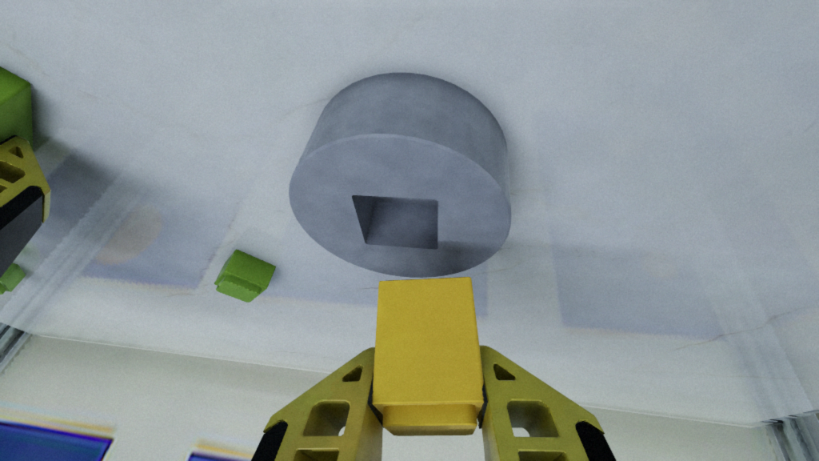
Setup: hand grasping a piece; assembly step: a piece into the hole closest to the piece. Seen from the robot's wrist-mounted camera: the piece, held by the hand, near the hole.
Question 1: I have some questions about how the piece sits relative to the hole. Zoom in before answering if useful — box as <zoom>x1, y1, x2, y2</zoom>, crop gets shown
<zoom>290, 40, 700, 450</zoom>
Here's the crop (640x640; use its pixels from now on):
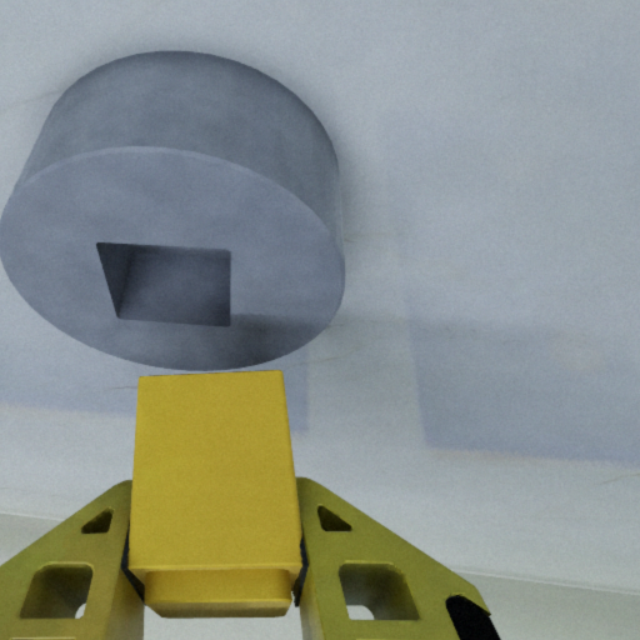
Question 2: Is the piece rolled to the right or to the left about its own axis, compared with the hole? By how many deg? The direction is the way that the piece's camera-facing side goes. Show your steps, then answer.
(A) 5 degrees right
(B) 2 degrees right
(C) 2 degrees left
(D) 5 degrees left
Across its leading end, its midline runs from (148, 406) to (279, 400)
Matched to the hole, that would run from (148, 405) to (279, 401)
So it's rolled about 2° to the left
Answer: C
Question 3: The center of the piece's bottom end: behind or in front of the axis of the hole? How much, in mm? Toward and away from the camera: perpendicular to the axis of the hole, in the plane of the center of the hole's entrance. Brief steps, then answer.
Leading end at (213, 403), hole at (168, 288)
Gap along the axis ≈ 29.1 mm
Pushed straight in, it lands at (224, 306)
Its miss has a component of 9.7 px away from the viewer
Scale that way ≈ 2.19 px/mm
Offset = 9.7 / 2.19 = 4.4 mm
Answer: Behind, 4.4 mm
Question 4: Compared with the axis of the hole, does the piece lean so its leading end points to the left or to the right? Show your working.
Leading end at (213, 403)
30 mm back along its center line: (217, 536)
If it were straight, that would be at (199, 534)
The difference has a component of 18.9 px to the right
At about 4.8 px/mm, that's 18.9 / 4.8 = 3.9 mm
Its rear end leans asin(3.9 / 30) = 7° that way, so its leading end points to the left
Answer: Left
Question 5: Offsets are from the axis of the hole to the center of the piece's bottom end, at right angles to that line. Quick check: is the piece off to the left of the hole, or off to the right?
It's off to the right.
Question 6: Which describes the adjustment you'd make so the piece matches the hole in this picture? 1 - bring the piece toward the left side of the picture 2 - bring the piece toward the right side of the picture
1
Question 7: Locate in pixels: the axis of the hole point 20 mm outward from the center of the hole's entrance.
(155, 352)
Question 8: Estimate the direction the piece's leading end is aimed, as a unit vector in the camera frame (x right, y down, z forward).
[0.00, -0.81, 0.59]
